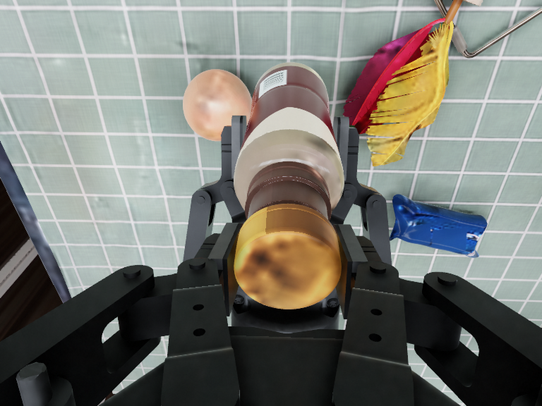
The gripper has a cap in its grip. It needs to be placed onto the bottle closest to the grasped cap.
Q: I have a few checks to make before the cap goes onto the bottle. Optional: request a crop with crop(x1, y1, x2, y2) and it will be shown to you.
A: crop(220, 140, 400, 320)
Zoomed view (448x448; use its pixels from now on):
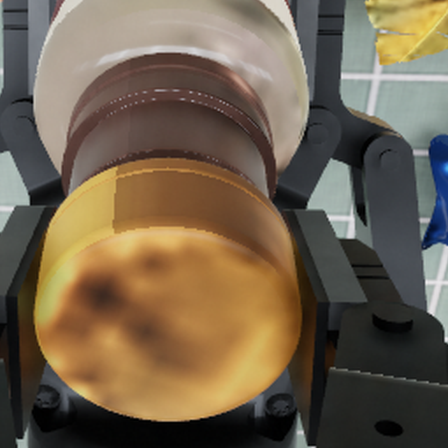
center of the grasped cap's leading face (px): (167, 261)
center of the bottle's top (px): (167, 235)
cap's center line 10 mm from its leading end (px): (167, 303)
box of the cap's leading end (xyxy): [43, 157, 292, 351]
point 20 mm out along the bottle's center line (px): (166, 322)
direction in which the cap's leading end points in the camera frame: [0.04, -0.53, 0.85]
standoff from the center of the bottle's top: 6.1 mm
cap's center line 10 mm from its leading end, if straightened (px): (167, 305)
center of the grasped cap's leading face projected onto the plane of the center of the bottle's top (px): (167, 237)
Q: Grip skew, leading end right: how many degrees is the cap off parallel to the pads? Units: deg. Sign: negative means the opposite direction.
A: 0
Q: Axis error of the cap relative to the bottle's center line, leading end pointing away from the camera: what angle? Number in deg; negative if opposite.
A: 2
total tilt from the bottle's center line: 2°
